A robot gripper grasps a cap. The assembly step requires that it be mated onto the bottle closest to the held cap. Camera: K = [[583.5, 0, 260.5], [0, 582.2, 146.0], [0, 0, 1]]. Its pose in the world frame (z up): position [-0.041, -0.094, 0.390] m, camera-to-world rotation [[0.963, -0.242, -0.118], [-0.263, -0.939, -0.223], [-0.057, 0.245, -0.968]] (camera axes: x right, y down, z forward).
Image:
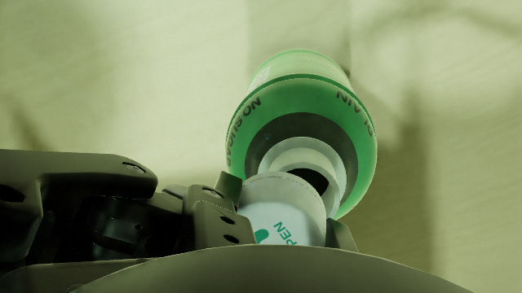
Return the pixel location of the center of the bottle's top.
(302, 198)
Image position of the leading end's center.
(276, 217)
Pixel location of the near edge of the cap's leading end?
(277, 170)
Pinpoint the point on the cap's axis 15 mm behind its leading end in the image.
(272, 239)
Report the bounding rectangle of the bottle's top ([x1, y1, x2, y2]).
[264, 162, 340, 234]
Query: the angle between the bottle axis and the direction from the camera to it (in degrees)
19°
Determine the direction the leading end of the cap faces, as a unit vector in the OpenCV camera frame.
[0.10, -0.32, 0.94]
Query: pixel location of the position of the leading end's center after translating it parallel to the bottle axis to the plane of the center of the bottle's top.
(277, 202)
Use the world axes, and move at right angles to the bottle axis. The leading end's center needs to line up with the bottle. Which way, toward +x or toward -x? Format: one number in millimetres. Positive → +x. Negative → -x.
8.2
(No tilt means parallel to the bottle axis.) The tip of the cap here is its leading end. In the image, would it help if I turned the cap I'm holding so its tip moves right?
No
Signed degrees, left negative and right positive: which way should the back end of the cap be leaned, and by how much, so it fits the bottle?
+2°
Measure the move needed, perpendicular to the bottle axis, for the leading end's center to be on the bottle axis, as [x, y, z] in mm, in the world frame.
[8.2, -0.8, 0.0]
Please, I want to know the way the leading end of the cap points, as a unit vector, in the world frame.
[0.06, 0.06, -1.00]
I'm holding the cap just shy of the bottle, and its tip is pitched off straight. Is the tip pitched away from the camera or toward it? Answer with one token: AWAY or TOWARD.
TOWARD
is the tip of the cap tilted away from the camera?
no
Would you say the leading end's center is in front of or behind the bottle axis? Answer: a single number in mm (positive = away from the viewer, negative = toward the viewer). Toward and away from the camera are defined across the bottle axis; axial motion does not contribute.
1.5
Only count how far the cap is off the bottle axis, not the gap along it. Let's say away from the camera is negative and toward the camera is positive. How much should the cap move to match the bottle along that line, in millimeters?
+1.5 mm
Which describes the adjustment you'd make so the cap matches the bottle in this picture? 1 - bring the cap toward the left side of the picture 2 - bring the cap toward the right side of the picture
2
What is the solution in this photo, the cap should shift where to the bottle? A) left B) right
B
